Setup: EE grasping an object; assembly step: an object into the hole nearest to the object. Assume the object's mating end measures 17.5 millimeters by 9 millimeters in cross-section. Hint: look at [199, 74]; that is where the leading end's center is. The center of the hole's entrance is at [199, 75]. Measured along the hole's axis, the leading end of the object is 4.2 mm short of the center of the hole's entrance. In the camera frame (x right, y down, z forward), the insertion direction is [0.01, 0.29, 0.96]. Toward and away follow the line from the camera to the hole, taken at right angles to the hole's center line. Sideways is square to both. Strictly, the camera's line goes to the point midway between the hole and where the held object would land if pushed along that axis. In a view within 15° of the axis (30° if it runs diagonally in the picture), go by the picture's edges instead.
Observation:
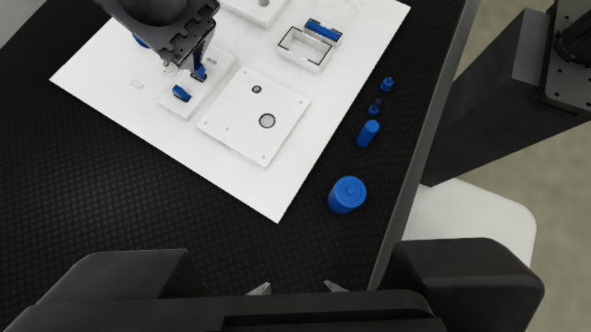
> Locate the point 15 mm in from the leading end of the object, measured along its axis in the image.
[195, 67]

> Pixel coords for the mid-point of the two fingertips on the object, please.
[192, 66]

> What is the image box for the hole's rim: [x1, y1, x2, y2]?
[191, 71, 205, 80]

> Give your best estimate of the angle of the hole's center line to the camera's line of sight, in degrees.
40

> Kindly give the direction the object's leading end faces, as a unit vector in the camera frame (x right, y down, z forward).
[-0.06, 0.21, 0.98]

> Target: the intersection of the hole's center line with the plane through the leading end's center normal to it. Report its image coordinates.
[198, 73]

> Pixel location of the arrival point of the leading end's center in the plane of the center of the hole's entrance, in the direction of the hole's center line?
[200, 76]

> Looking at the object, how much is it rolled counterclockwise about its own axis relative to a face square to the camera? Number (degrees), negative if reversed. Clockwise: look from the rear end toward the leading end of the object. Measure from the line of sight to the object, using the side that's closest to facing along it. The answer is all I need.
28

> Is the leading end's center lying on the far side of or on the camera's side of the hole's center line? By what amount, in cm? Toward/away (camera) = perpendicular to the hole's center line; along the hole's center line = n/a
0.17 cm to the camera's side

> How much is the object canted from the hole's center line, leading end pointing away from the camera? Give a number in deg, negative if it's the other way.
6

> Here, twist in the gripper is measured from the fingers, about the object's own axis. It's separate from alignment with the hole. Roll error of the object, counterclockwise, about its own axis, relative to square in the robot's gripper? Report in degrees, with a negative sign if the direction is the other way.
2
